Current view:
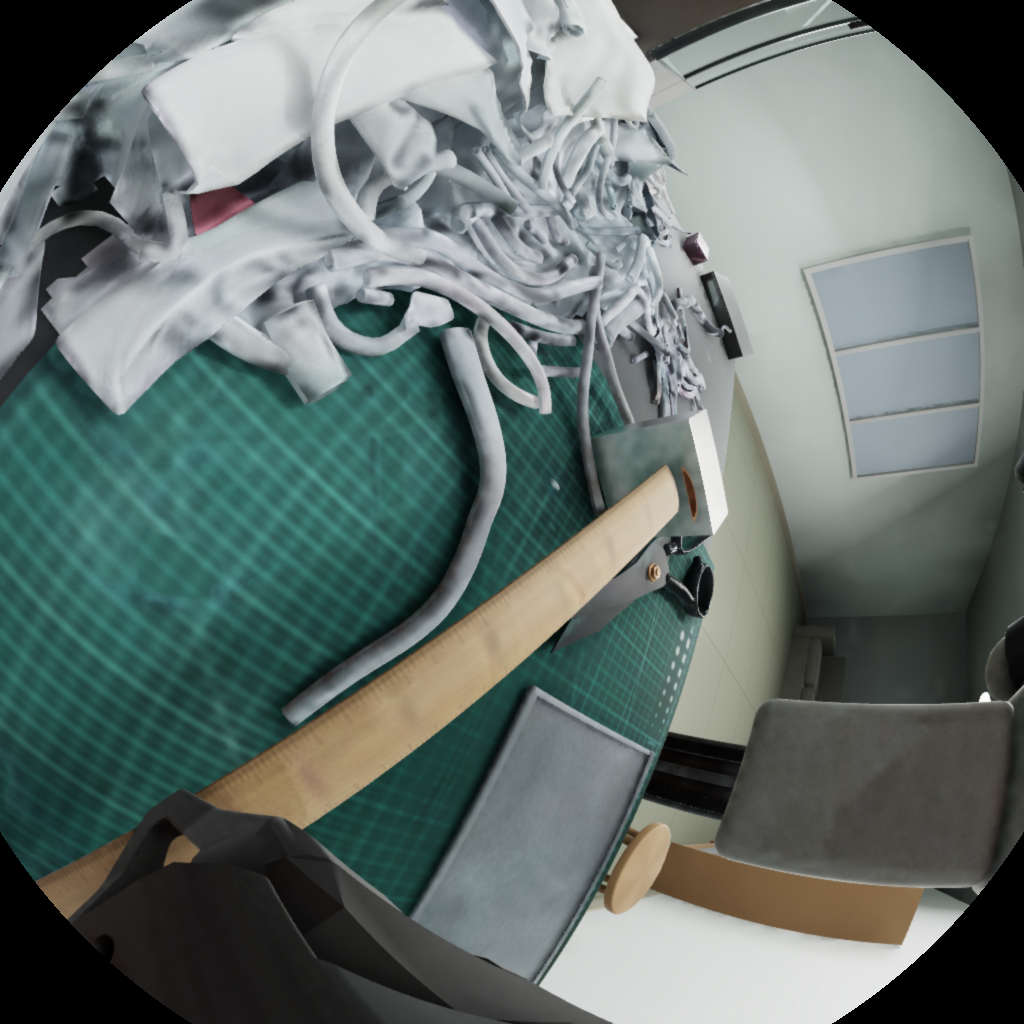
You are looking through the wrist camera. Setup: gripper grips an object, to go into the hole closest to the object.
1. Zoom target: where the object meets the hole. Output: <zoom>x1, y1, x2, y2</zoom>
<zoom>560, 380, 760, 580</zoom>
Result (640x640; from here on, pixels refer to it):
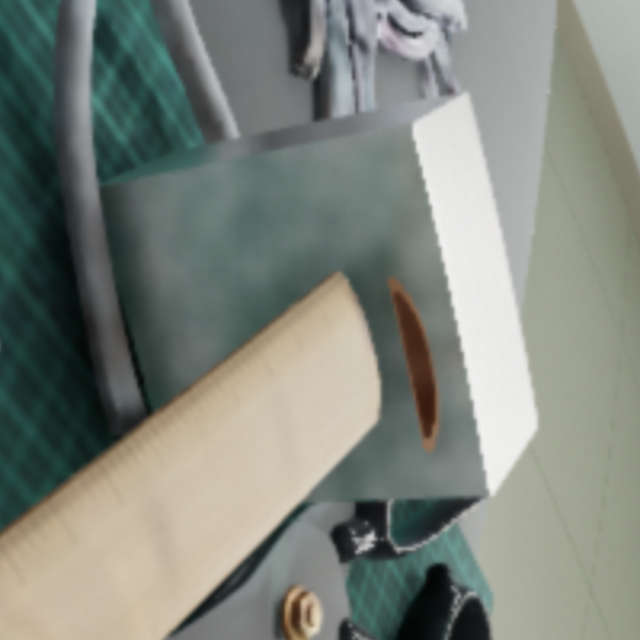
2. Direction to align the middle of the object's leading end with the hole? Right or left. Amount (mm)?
5.5 mm right
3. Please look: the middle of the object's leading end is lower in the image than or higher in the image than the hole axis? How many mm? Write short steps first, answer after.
Leading end at (363, 346), hole at (420, 365)
Gap along the axis ≈ 18.5 mm
Pushed straight in, it lands at (400, 312)
Its miss has a component of 44.9 px up in the image
Scale that way ≈ 5.25 px/mm
Offset = 44.9 / 5.25 = 8.6 mm
=> 8.6 mm higher
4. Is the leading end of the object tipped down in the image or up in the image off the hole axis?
Up
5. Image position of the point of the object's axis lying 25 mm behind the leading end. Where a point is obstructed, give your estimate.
(297, 408)
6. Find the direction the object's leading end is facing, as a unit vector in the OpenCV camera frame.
[0.68, -0.41, 0.60]
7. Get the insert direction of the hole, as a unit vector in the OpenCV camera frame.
[0.66, -0.37, 0.65]
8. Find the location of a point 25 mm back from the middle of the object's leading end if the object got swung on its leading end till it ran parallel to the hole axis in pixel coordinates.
(303, 400)
